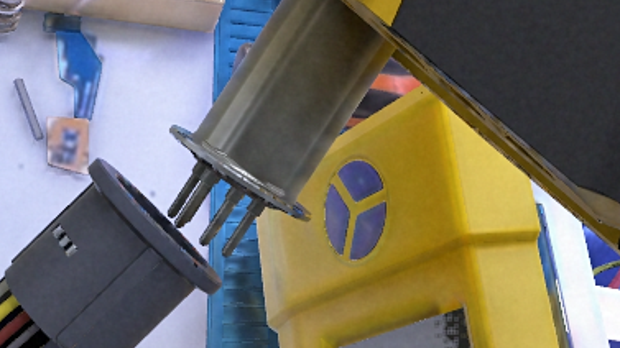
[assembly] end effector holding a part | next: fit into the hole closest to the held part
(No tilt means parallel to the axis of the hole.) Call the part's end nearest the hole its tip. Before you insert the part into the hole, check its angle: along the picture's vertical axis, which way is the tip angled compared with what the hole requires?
Down

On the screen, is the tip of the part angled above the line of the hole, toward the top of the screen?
No

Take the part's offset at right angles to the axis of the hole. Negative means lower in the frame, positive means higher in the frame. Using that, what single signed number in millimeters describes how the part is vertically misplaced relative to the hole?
-6.5 mm

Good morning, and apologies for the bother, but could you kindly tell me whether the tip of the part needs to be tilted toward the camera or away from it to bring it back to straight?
Toward
